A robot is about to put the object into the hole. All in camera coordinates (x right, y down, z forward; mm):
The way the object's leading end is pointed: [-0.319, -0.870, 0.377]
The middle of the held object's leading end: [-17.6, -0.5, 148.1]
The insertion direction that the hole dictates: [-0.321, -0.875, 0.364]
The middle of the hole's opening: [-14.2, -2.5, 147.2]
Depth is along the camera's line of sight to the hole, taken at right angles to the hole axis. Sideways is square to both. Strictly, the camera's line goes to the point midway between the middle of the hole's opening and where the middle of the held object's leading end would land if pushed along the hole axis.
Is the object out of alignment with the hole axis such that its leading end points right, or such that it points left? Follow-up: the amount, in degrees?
0.1° right
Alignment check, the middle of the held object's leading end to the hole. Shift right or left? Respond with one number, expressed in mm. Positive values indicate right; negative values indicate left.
3.8
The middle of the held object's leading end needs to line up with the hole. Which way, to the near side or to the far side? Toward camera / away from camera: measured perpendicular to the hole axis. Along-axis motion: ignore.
Near side
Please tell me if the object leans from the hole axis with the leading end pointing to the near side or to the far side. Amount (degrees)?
0.8° to the far side
